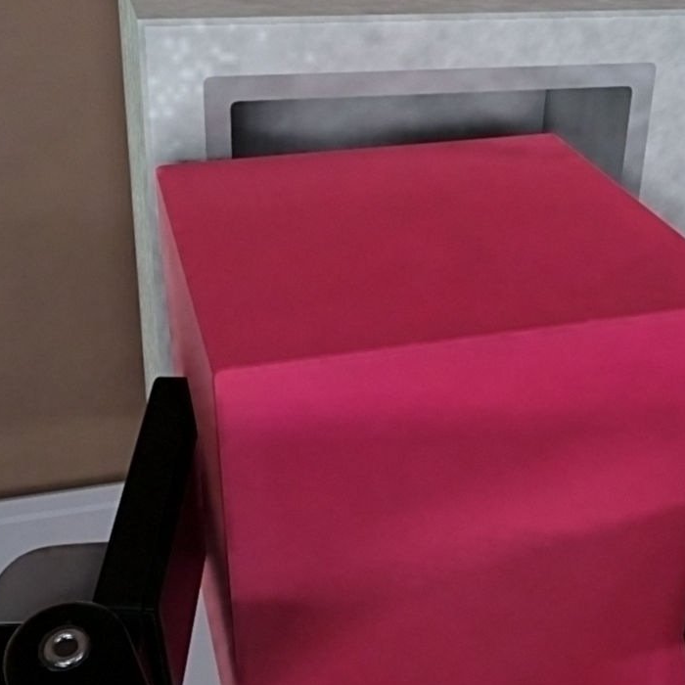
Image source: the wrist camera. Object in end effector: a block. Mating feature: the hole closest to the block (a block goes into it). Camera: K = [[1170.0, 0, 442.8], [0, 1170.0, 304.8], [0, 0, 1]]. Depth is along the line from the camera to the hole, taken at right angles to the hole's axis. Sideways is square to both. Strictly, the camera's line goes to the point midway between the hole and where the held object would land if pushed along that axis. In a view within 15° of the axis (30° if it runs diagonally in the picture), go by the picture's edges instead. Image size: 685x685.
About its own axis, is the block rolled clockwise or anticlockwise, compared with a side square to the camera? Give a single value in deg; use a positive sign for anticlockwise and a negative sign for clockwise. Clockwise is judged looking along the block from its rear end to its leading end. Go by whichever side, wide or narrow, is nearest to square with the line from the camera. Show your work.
Across its leading end, its midline runs from [171, 354] to [543, 307]
Square to the camera, that would run from [196, 423] to [532, 238]
So it's rolled about 25° clockwise
Answer: -25
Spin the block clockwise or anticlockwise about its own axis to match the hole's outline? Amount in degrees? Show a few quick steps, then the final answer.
Across its leading end, its midline runs from [171, 354] to [543, 307]
Matched to the hole, that would run from [170, 349] to [543, 312]
So it's rolled about 2° anticlockwise
Answer: 2° clockwise
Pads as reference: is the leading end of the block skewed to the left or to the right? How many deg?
17° left
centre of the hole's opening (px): [432, 284]
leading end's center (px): [366, 330]
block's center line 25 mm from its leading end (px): [409, 408]
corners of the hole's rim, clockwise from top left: [229, 101], [633, 85], [590, 427], [241, 474]
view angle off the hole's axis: 31°
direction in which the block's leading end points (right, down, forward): [-0.30, -0.43, 0.85]
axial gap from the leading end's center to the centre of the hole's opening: 3.6 mm
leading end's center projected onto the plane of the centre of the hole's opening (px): [360, 320]
